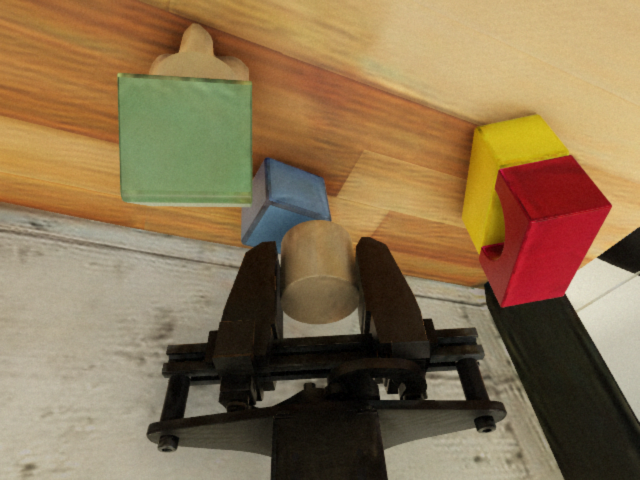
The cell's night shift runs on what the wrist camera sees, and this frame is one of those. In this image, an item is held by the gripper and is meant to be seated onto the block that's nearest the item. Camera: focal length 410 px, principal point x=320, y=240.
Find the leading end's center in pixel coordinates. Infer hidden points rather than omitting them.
x=316, y=245
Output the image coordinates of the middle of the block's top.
x=286, y=233
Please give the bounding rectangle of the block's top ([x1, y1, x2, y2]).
[240, 200, 333, 260]
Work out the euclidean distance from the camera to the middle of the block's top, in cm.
17.6 cm
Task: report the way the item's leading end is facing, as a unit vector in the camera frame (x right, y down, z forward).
[-0.05, -0.70, 0.71]
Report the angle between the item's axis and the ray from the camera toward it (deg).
45°
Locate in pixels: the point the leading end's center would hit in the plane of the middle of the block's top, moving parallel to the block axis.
x=314, y=228
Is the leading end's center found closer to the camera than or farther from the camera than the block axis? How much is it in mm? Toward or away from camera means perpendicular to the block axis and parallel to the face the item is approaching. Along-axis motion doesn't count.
closer, 1 mm
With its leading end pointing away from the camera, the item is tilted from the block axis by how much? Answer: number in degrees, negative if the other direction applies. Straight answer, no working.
5
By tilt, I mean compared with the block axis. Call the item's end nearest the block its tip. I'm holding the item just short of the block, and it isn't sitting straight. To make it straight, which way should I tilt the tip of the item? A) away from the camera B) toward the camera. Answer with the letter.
B
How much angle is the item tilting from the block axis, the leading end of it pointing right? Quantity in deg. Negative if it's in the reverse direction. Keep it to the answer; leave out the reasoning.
4
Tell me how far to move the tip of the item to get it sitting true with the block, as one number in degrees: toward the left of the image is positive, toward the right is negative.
4°
